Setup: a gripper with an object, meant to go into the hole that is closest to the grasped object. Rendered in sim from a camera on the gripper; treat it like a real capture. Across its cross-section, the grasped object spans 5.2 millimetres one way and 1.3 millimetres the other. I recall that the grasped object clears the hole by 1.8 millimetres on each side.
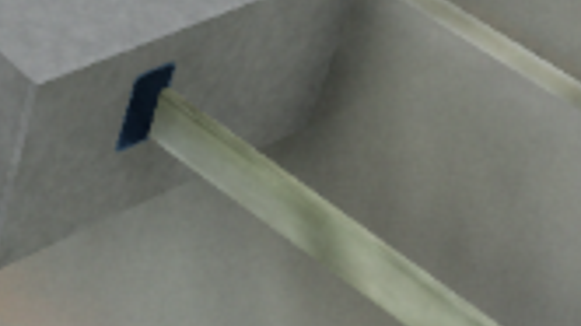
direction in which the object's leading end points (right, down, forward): [-0.76, -0.57, 0.31]
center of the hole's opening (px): (145, 107)
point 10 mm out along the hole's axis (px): (220, 174)
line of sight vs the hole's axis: 62°
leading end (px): (158, 112)

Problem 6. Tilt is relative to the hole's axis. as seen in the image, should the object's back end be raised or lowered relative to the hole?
it should be lowered.
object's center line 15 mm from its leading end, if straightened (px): (273, 214)
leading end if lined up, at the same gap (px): (156, 116)

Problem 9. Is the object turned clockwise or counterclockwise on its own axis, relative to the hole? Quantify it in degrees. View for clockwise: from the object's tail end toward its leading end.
Can't tell exactly from this view: probably between 19° clockwise and 10° counterclockwise. I'd look again from closer, or from another side.
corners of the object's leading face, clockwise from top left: (160, 90), (170, 86), (157, 133), (147, 137)
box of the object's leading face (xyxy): [147, 86, 170, 137]
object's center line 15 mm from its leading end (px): (282, 202)
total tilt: 5°
